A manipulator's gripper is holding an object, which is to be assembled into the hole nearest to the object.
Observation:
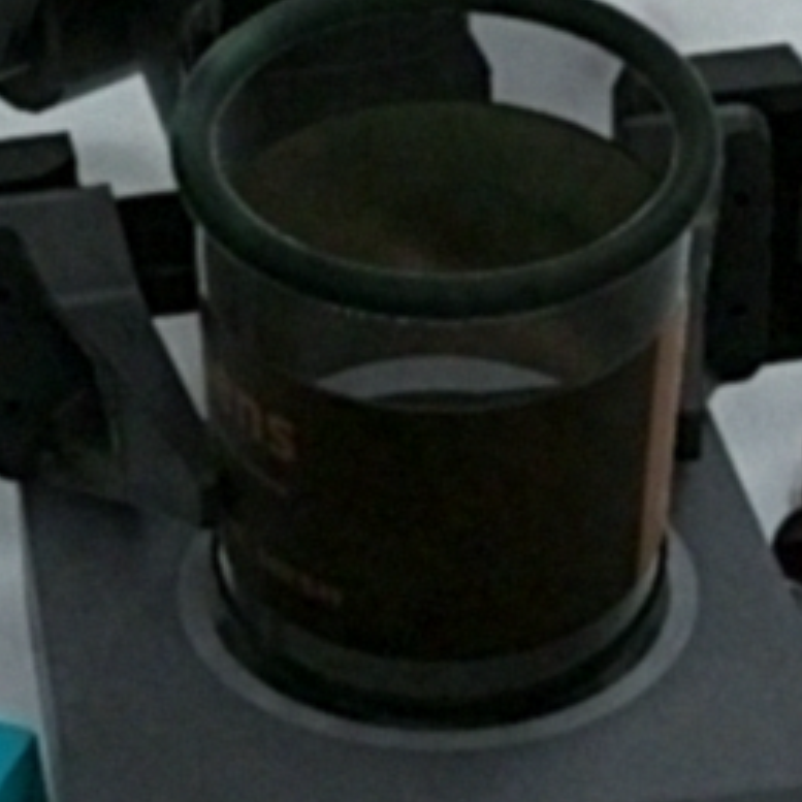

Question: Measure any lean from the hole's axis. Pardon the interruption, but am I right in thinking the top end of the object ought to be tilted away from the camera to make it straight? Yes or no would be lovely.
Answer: Yes
